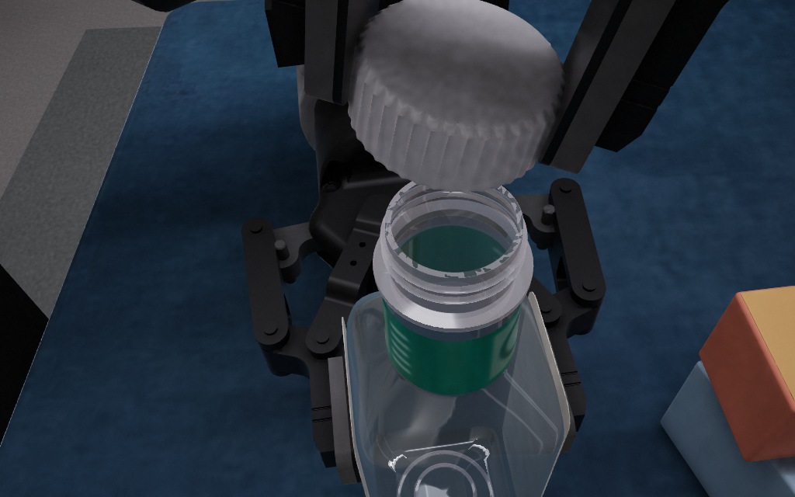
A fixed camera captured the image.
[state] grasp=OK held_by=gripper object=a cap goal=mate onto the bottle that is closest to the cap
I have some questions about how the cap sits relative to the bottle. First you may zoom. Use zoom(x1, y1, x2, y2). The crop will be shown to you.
zoom(310, 60, 660, 410)
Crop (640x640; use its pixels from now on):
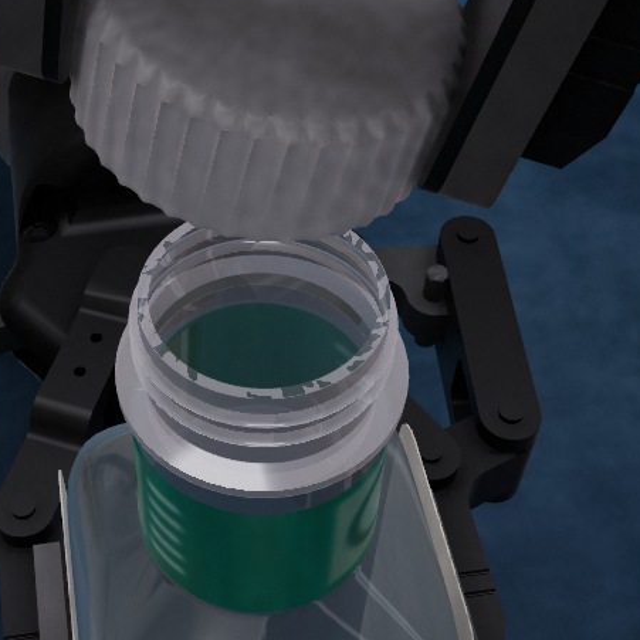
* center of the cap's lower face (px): (251, 104)
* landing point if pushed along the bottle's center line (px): (250, 291)
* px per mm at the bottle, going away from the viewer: 6.5
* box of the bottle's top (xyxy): [136, 203, 390, 397]
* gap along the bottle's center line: 29.0 mm
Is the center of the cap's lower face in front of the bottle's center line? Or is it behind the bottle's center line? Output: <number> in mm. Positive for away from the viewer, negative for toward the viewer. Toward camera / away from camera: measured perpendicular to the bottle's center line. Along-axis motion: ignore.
0.4
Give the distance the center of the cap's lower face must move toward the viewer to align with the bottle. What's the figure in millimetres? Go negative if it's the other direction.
0.4
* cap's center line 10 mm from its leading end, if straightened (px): (252, 23)
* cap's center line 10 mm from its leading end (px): (273, 26)
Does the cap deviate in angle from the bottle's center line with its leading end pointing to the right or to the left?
left
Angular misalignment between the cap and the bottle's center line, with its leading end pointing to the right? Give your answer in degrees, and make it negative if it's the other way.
-12
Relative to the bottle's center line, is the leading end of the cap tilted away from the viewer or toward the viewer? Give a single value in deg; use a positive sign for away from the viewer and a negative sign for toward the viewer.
1
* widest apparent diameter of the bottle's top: 255 px
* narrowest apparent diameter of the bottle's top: 194 px
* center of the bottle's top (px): (262, 294)
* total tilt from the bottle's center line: 12°
